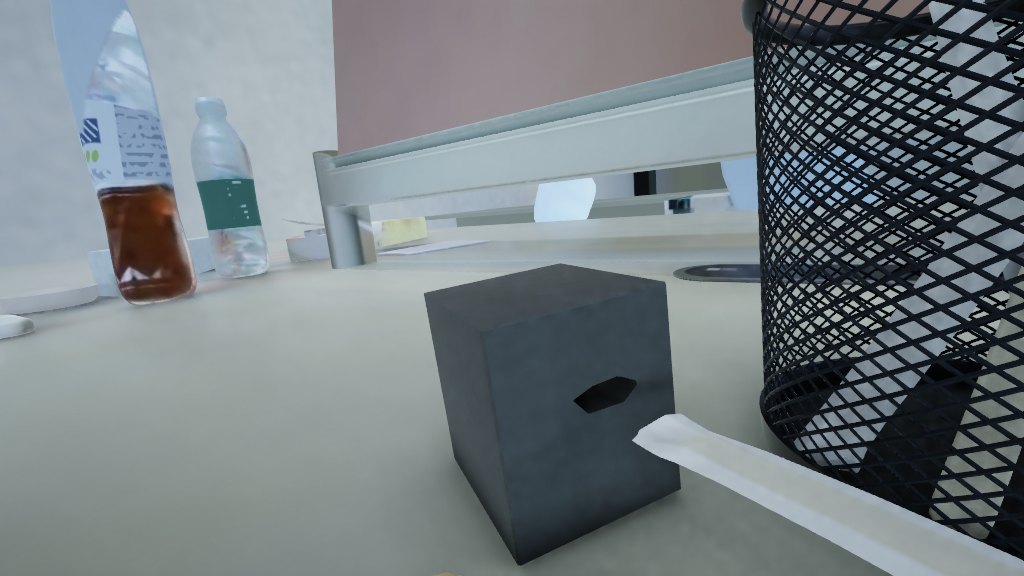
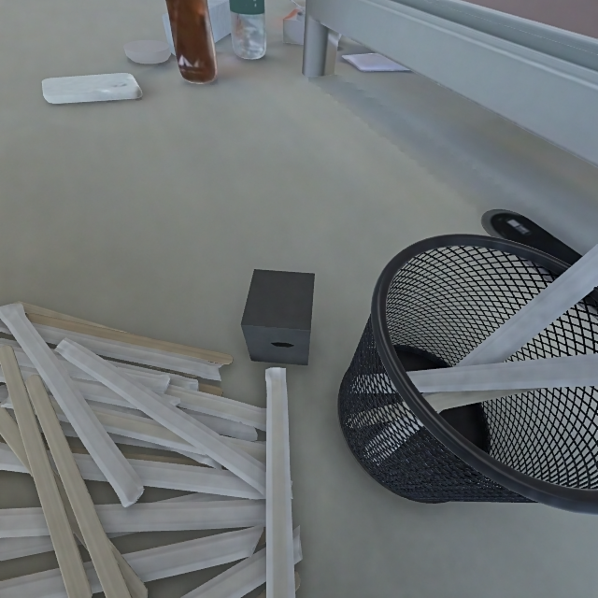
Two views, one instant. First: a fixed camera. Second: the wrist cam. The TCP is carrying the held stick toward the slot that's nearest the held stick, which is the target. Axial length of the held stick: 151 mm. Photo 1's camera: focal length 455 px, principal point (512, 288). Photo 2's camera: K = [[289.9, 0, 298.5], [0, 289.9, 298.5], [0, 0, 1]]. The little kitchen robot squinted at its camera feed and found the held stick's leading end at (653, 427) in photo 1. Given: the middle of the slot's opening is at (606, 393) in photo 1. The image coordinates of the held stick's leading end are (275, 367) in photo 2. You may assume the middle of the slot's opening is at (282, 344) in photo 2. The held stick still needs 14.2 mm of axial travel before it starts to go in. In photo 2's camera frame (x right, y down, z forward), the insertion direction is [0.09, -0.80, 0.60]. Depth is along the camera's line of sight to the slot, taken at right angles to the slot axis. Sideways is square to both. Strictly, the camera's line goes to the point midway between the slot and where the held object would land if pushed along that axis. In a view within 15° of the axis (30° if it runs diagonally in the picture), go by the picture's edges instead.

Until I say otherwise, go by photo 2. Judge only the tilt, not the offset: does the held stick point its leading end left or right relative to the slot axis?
left
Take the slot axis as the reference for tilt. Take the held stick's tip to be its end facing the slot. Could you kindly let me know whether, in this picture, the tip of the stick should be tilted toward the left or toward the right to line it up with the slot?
The tip should be tilted toward the right.
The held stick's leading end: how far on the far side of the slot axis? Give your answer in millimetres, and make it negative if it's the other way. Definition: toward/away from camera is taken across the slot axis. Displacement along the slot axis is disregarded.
-0.4
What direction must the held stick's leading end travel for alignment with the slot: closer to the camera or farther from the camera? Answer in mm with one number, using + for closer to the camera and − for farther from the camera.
-0.4
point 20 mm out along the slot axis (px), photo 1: (692, 444)
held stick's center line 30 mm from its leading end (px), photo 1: (915, 551)
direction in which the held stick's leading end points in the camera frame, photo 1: [-0.53, -0.12, 0.84]
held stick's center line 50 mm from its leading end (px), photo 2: (277, 479)
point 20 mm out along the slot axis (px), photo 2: (277, 379)
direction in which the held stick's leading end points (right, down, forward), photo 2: [-0.06, -0.81, 0.59]
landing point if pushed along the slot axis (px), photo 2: (279, 343)
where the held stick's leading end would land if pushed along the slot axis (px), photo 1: (598, 393)
